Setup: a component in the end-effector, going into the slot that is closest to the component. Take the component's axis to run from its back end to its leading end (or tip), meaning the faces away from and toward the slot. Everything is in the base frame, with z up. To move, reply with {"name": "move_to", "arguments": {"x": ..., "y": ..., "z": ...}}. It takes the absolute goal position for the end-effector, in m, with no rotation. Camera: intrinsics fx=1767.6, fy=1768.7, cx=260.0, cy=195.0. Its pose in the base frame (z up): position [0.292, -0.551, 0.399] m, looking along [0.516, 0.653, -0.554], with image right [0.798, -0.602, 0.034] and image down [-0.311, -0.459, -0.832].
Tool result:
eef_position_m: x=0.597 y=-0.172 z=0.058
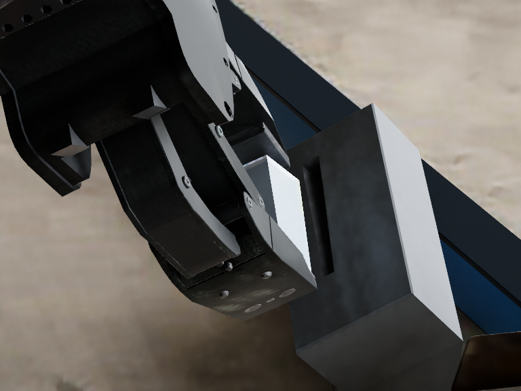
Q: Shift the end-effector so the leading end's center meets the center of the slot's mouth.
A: {"name": "move_to", "arguments": {"x": 0.615, "y": -0.159, "z": 0.051}}
